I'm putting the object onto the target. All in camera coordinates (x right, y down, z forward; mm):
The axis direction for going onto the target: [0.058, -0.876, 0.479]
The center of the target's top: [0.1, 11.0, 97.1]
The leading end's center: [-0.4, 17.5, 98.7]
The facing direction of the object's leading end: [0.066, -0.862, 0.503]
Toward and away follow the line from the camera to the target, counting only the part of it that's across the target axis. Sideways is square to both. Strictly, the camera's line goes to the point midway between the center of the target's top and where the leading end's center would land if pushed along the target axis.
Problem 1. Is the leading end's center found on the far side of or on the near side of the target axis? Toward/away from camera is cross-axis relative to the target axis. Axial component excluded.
far side
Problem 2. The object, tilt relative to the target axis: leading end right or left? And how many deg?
1° right
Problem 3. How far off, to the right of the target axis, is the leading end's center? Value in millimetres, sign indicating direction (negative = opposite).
-0.1
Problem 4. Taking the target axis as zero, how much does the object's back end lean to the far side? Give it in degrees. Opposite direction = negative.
-2
